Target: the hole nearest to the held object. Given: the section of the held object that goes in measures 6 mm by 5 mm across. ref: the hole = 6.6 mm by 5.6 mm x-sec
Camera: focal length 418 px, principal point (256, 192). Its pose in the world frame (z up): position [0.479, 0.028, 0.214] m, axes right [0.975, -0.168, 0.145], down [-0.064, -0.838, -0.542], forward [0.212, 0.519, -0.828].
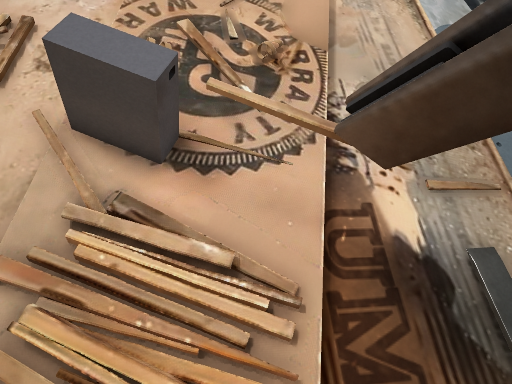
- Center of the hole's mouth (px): (172, 72)
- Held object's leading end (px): (208, 83)
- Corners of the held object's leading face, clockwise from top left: (210, 76), (210, 83), (206, 90), (206, 82)
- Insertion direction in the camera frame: [-0.93, -0.37, 0.08]
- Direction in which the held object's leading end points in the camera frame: [-0.92, -0.37, 0.09]
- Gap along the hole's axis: 20.7 mm
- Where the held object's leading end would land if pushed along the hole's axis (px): (167, 67)

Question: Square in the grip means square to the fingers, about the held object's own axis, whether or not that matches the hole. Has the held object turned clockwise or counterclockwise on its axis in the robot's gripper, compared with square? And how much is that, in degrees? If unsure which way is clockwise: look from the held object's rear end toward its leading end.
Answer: Hard to tell from this view: somewhere between 15.0° clockwise and 20.0° counterclockwise. I'd look again from closer, or from another side.

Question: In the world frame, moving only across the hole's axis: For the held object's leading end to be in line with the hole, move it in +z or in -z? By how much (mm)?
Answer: -z, 6.7 mm

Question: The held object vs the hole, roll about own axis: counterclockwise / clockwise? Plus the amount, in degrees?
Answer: Can't tell exactly from this view: probably between 3.0° clockwise and 32.0° counterclockwise. I'd look again from closer, or from another side.

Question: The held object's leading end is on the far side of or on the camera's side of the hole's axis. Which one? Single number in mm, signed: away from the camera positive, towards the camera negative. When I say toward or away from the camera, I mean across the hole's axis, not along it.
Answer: -8.1

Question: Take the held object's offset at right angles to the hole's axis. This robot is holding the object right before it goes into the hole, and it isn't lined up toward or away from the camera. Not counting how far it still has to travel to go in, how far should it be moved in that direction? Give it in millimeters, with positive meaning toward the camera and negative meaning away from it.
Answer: -8.1 mm

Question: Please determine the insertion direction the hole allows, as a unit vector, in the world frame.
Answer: [-0.86, 0.50, 0.00]

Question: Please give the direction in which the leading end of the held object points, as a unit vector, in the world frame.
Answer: [-0.86, 0.51, -0.01]
